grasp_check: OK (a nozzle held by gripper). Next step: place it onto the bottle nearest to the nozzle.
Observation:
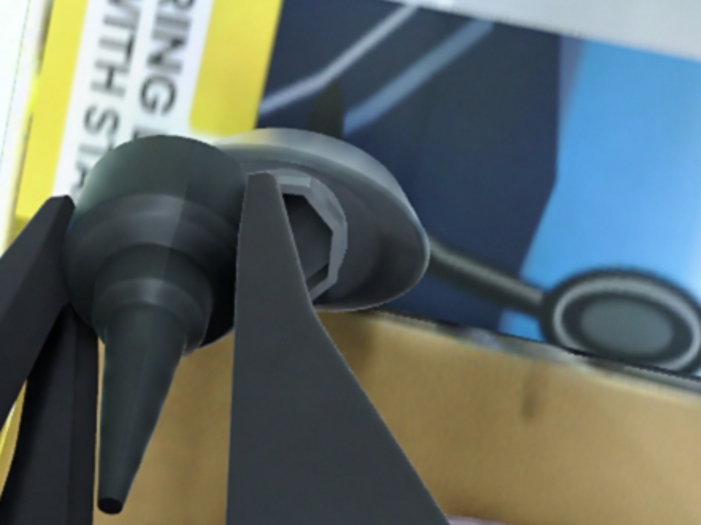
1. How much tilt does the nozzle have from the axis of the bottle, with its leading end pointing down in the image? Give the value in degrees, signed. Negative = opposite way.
-27

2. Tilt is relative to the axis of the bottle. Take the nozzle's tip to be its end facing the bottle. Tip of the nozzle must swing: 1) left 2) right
2

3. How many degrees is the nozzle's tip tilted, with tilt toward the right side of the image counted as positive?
-2°

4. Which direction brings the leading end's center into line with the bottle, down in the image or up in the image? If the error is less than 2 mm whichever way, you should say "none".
Down

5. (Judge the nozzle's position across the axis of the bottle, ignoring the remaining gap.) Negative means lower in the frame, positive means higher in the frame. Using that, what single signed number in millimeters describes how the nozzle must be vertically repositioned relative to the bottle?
-6.3 mm

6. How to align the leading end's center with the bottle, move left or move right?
Right

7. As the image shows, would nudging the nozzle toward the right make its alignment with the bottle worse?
No

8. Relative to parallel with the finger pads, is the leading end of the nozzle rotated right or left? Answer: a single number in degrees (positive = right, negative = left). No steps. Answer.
0

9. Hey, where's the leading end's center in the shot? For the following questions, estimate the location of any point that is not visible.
(171, 214)

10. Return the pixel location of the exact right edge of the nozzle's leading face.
(264, 213)

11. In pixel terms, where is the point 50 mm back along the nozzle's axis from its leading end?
(113, 490)

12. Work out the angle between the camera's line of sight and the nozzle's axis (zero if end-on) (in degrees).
35°

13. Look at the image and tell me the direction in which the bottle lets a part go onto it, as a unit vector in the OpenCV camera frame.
[0.15, -0.13, 0.98]

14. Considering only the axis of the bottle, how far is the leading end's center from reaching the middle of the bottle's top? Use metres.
Unclear from nearly end-on: roughly 0.0000 to 0.0150 m. A side view would help.

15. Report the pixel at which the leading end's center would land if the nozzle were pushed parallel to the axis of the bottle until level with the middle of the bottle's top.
(184, 205)
